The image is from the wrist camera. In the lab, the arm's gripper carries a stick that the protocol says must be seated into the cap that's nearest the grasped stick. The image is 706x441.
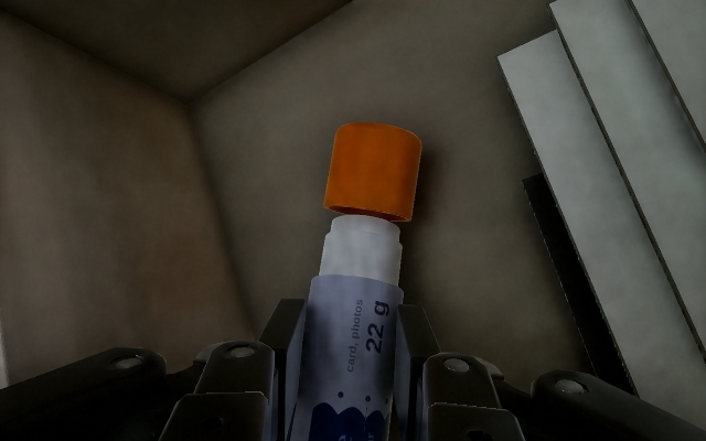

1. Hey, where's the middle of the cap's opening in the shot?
x=367, y=213
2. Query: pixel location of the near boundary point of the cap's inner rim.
x=367, y=209
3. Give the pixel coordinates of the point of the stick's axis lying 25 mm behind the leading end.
x=354, y=309
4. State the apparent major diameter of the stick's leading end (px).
68
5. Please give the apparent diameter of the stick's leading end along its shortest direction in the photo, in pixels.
22
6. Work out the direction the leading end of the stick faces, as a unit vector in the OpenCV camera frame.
[0.14, -0.93, 0.34]
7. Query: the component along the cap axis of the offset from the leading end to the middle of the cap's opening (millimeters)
4.1
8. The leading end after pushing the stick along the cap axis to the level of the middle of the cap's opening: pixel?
x=367, y=214
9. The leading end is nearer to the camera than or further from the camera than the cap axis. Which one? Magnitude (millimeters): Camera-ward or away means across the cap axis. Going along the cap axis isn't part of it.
Hard to tell from this view: probably between 4.0 mm nearer and 10.0 mm further. I'd look again from closer, or from another side.
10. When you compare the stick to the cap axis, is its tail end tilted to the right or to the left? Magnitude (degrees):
1.0 degrees right
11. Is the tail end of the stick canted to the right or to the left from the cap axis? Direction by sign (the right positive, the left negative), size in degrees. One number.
1.0
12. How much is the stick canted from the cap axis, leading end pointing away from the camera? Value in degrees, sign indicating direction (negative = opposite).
14.8
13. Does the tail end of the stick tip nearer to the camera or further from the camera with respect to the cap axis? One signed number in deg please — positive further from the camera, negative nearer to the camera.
-14.8
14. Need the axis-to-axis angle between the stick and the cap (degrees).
14.8
